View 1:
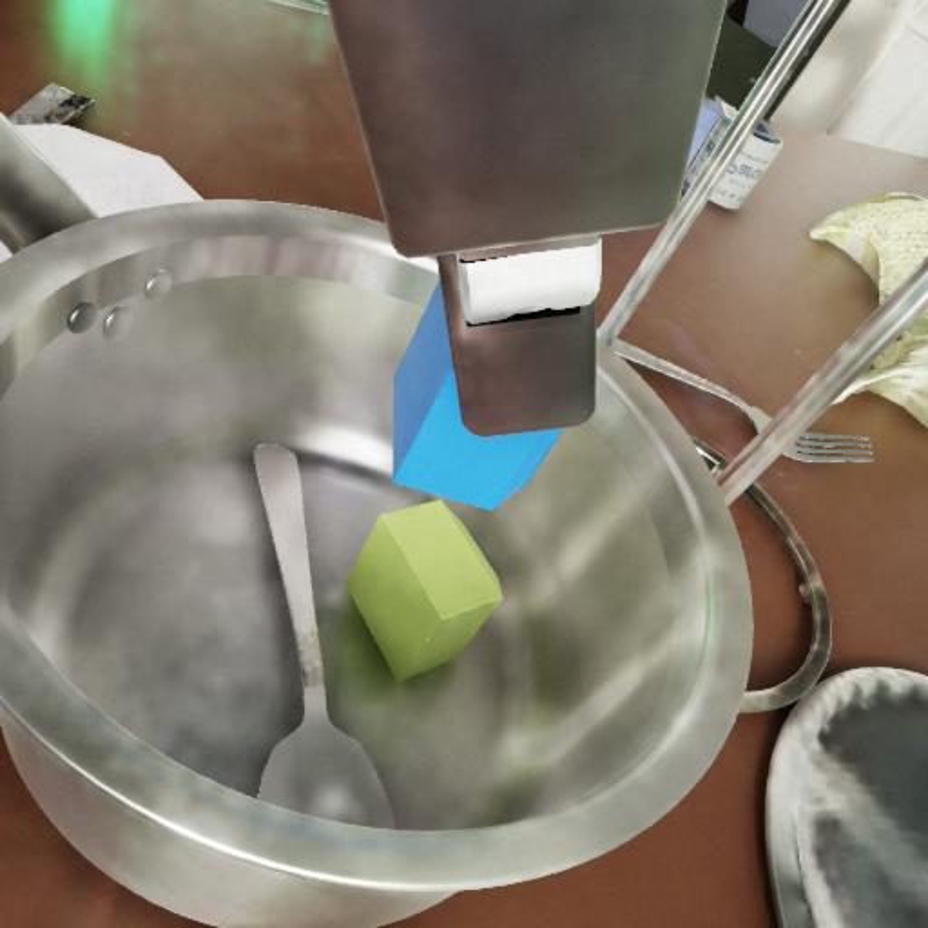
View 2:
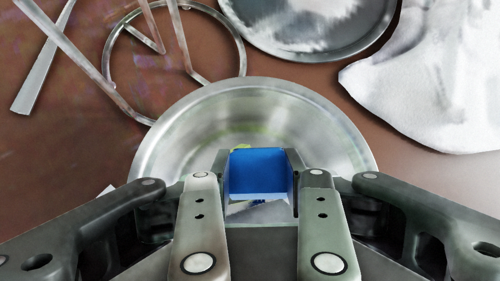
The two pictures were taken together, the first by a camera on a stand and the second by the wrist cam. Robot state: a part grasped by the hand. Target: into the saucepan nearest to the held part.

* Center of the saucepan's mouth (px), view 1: [398, 438]
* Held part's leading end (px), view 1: [443, 442]
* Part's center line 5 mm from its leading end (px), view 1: [454, 423]
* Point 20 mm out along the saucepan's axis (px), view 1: [434, 361]
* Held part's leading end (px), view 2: [258, 181]
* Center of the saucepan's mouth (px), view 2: [258, 196]
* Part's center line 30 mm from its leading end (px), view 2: [258, 172]
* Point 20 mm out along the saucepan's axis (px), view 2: [261, 193]
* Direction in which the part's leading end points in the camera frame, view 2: [0.03, 0.28, 0.96]
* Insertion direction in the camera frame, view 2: [-0.07, 0.24, 0.97]
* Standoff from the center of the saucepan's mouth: 0.23 cm
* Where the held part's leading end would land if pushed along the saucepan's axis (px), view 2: [258, 181]
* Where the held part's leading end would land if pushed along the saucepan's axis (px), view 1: [439, 450]
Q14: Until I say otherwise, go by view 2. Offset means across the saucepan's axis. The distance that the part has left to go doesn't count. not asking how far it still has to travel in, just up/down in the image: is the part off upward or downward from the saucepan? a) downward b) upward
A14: b
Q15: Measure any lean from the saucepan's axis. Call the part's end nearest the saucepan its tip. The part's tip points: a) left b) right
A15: b
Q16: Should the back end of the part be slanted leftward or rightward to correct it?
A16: It should be slanted rightward.
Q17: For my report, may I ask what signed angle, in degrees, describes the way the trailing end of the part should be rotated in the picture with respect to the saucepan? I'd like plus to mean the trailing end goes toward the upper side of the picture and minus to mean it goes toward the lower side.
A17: -2°
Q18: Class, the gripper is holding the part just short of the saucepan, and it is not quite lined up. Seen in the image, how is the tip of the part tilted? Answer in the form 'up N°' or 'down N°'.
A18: down 2°
